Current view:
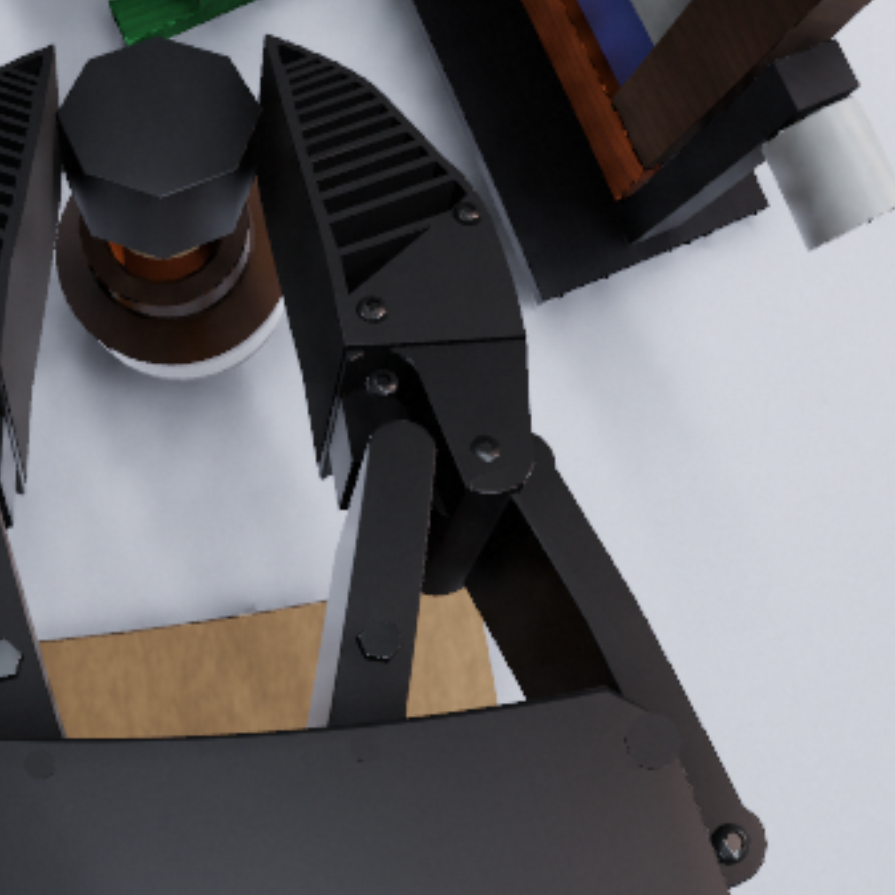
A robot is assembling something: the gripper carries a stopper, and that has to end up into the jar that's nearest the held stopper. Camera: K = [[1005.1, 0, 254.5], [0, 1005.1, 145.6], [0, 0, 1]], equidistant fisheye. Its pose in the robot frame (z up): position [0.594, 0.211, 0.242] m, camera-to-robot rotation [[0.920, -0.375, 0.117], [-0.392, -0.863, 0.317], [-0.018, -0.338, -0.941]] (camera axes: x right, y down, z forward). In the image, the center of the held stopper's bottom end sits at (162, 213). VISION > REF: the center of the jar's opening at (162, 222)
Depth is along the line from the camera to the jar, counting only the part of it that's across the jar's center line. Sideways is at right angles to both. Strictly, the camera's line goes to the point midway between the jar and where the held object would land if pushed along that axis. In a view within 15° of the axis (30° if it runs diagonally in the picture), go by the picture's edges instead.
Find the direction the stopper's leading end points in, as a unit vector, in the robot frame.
[-0.18, -0.24, -0.95]
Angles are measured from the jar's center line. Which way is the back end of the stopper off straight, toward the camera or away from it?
Away from the camera, by 14°.
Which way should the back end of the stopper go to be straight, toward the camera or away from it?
Toward the camera, by 14°.
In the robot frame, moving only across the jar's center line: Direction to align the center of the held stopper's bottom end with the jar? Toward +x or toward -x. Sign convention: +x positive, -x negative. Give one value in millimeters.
-0.4
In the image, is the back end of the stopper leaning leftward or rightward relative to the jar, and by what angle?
Rightward, 10°
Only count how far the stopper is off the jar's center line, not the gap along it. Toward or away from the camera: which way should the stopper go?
Away from the camera
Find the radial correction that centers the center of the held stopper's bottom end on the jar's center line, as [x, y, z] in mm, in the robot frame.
[-0.4, 4.3, 0.0]
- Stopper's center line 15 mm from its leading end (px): (160, 164)
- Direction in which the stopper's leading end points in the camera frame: [-0.06, 0.60, 0.80]
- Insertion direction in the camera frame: [0.02, 0.34, 0.94]
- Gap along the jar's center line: 19.8 mm
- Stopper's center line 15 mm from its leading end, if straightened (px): (152, 188)
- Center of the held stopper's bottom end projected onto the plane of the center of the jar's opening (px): (173, 240)
